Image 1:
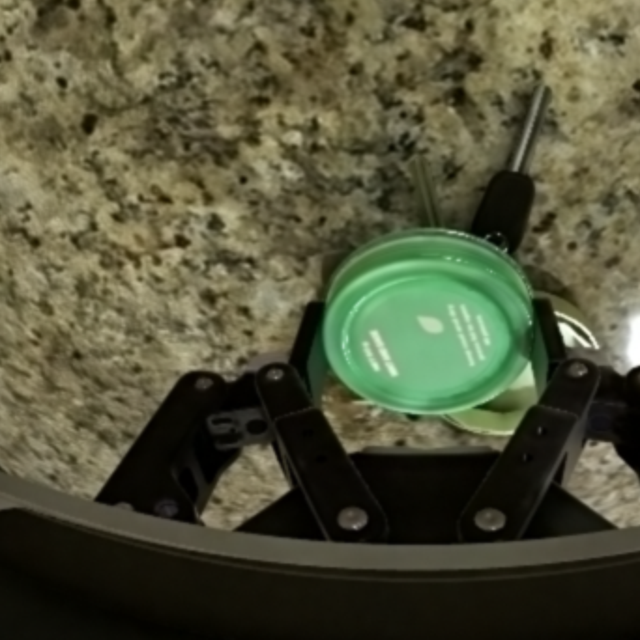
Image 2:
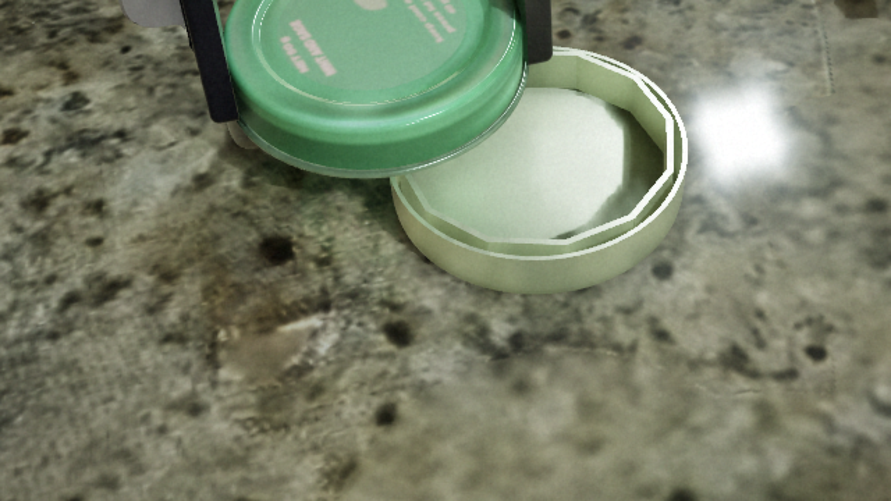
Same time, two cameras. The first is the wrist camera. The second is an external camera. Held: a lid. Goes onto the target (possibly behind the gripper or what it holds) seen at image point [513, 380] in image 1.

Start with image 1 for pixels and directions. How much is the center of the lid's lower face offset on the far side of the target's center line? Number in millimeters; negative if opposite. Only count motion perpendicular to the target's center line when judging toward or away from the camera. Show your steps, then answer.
Image 1: leading end at [428, 318], target at [513, 380]
Image 2: leading end at [377, 68], target at [536, 140]
Let g be the gap along the axis, d the offset away from image 1's camera, and s the offset to the right in image 1
s ≈ -28.3 mm
In image 1 it looks -25.6 mm out along the axis: 0.7 g + 0.71 d + 0.07 s = -25.6
In image 2 it looks 18.1 mm out along the axis: 0.71 g - 0.67 d + 0.22 s = 18.1
Solving: g = 1.5 mm, d = -34.7 mm
Answer: -34.7
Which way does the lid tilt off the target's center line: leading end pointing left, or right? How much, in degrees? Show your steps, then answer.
Leading end at [428, 318]
10 mm back along its center line: [428, 336]
If it were straight, that would be at [428, 336]
The difference has a component of 0.4 px right
At about 3.08 px/mm, that's 0.4 / 3.08 = 0.1 mm
Its rear end leans asin(0.1 / 10) = 1° that way, so its leading end points left
Answer: Left, 1°
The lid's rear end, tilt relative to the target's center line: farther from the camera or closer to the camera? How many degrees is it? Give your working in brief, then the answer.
Leading end at [428, 318]
10 mm back along its center line: [428, 336]
If it were straight, that would be at [428, 336]
The difference has a component of 0.4 px farther from the camera
At about 2.33 px/mm, that's 0.4 / 2.33 = 0.2 mm
Its rear end leans asin(0.2 / 10) = 1° that way, so its leading end points closer to the camera
Answer: Farther, 1°
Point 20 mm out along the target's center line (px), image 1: [519, 418]
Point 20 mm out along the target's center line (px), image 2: [534, 73]
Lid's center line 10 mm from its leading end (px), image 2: [373, 36]
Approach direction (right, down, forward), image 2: [0.07, 0.64, 0.76]
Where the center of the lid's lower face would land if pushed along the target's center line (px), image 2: [378, 72]
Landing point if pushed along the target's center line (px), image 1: [428, 315]
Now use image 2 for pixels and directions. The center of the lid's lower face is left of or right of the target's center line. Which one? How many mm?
Left, 35.2 mm
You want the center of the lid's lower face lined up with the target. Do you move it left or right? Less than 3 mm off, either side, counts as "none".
Right
